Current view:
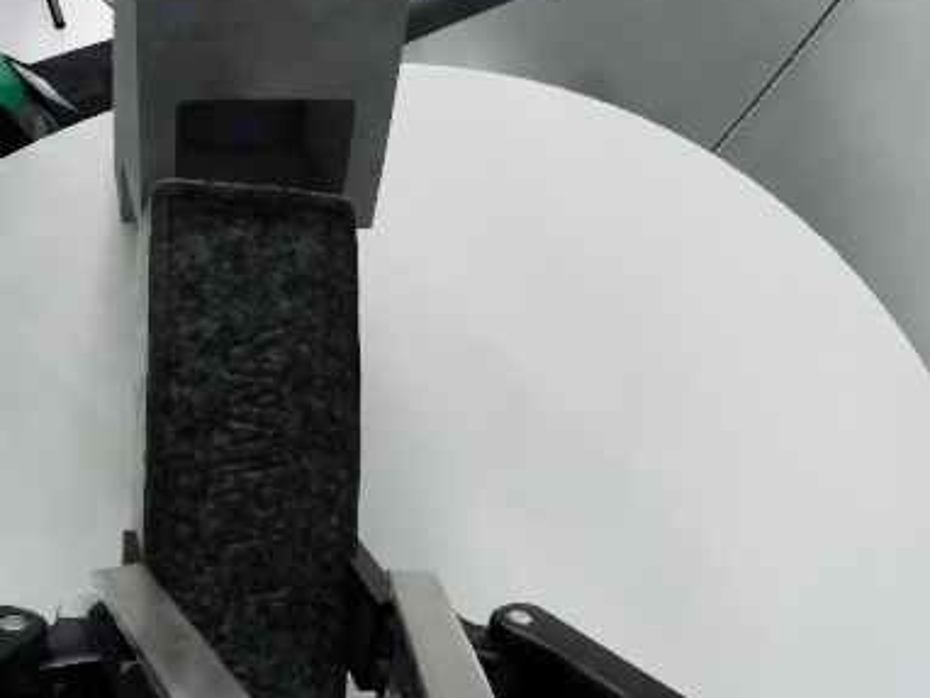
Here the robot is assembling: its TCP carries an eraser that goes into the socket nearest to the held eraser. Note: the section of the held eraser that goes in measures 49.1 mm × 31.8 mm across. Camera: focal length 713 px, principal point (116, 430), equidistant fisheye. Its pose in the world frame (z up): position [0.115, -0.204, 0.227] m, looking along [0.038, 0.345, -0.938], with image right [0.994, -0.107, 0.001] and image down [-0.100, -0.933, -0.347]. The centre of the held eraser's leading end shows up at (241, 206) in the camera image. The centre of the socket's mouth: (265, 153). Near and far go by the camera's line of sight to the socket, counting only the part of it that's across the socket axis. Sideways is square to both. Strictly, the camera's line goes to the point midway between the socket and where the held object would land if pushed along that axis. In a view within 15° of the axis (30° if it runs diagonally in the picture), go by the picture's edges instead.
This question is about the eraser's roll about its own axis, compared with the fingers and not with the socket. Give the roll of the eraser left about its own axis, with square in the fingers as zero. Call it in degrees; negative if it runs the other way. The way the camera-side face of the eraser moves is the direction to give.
-3
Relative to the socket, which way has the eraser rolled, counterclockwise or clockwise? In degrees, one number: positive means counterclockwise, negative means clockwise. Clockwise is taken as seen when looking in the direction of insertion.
-5
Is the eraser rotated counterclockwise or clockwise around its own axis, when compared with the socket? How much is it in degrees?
5 degrees clockwise
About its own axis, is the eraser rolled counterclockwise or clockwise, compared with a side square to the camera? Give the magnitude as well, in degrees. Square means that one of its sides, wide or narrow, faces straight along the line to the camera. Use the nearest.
14 degrees clockwise
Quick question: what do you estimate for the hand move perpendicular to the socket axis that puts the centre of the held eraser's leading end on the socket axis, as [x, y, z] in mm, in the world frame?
[12.9, 0.9, 2.3]
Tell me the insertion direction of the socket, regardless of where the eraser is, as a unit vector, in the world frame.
[0.00, 0.93, -0.38]
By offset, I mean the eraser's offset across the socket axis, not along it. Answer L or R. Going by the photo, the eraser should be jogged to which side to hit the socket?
R
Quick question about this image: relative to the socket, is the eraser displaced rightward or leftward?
It's displaced leftward.
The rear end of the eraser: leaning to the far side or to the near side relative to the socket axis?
Far side
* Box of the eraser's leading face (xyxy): [142, 175, 350, 232]
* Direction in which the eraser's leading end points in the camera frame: [0.02, -1.00, 0.04]
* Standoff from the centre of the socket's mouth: 24.6 mm
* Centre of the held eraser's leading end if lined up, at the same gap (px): (291, 195)
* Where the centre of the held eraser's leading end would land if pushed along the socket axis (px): (219, 162)
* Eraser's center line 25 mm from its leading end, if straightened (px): (267, 262)
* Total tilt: 41 degrees
